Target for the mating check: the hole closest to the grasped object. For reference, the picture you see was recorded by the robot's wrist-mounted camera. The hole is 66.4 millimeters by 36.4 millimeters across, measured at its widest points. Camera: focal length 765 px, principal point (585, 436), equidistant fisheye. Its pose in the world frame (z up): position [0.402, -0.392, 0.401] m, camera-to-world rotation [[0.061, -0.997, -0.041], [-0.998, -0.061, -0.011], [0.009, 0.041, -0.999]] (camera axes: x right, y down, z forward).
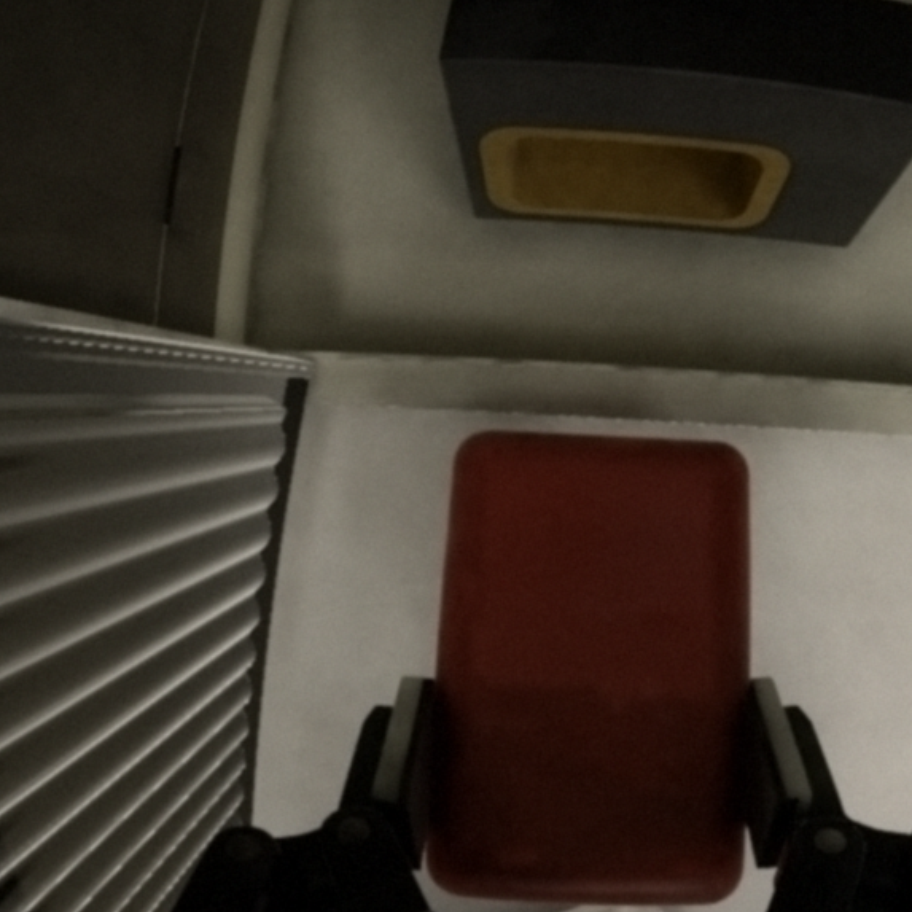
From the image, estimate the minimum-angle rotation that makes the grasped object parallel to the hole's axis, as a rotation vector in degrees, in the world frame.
[0, -6, -1]
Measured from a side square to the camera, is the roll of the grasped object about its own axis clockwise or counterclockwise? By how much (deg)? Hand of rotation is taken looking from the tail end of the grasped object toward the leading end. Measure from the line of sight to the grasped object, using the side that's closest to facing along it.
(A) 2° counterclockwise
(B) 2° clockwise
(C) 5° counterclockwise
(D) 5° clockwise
B
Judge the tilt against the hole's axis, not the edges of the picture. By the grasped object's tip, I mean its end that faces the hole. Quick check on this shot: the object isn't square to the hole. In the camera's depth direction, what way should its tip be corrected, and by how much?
Toward the camera, 6°
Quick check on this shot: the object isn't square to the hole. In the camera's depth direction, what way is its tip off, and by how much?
Away from the camera, 6°
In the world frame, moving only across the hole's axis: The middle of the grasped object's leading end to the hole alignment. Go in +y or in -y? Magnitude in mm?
-y, 4.7 mm
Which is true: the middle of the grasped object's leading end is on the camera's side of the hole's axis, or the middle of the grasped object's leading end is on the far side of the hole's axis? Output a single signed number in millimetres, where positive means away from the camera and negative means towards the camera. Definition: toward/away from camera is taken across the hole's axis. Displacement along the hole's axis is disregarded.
-2.9
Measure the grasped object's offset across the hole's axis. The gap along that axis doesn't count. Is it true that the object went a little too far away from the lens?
No
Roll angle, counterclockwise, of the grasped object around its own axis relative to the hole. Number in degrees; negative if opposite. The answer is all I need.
0
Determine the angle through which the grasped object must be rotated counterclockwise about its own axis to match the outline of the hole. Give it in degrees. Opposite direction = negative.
0
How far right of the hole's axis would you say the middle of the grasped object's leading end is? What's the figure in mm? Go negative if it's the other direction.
-4.6
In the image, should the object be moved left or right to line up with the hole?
Right
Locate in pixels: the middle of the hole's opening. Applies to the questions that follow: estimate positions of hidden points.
(632, 180)
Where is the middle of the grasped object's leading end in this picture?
(601, 450)
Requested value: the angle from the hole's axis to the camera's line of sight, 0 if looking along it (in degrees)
58°
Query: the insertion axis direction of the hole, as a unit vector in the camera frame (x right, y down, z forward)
[0.06, -0.97, 0.22]
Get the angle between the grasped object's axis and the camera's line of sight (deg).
72°
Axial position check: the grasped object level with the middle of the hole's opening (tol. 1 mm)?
No
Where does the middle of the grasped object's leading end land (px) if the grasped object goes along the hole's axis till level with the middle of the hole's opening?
(615, 173)
